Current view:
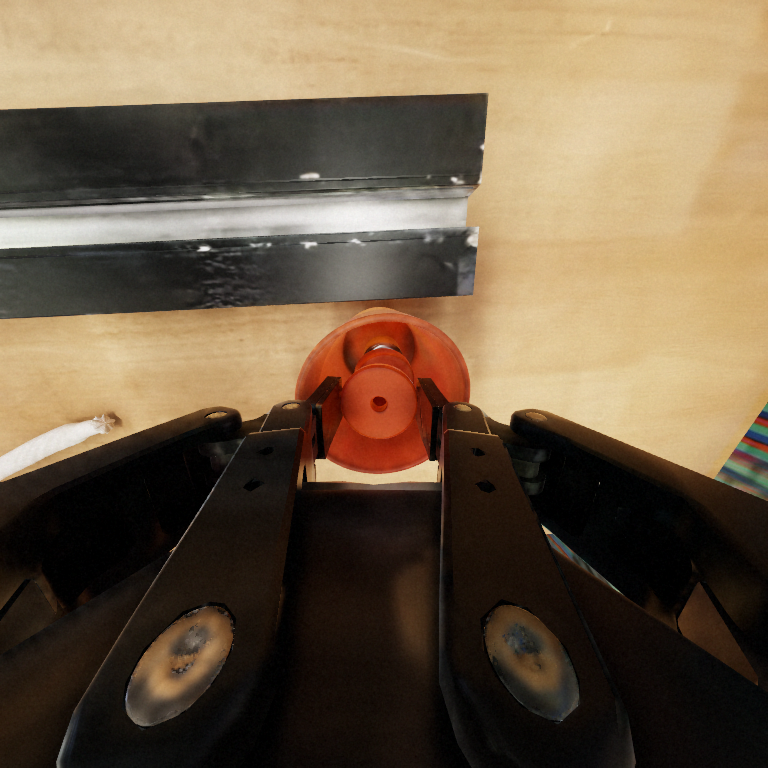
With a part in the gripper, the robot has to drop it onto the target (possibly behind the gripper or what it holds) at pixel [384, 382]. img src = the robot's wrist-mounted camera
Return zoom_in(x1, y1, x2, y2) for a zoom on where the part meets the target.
zoom_in(310, 320, 440, 450)
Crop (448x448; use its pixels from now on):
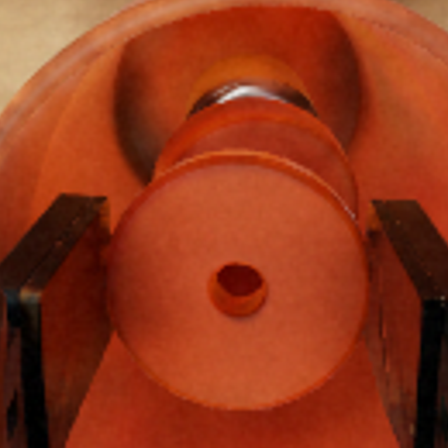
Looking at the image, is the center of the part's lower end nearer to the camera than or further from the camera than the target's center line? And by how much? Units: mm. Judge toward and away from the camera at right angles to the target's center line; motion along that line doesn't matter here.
nearer, 2.4 mm
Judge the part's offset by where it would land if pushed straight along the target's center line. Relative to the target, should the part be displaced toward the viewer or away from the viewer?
Away from the viewer
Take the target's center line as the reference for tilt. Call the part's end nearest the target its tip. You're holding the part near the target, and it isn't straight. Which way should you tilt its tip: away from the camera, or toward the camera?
toward
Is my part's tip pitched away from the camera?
Yes.
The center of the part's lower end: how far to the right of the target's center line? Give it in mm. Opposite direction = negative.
-3.6
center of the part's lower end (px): [240, 271]
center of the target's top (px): [257, 214]
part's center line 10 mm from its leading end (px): [239, 296]
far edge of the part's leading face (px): [252, 386]
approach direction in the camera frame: [-0.05, -0.39, 0.92]
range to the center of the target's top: 14.7 cm
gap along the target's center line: 26.7 mm
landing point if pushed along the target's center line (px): [236, 204]
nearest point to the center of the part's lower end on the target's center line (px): [266, 283]
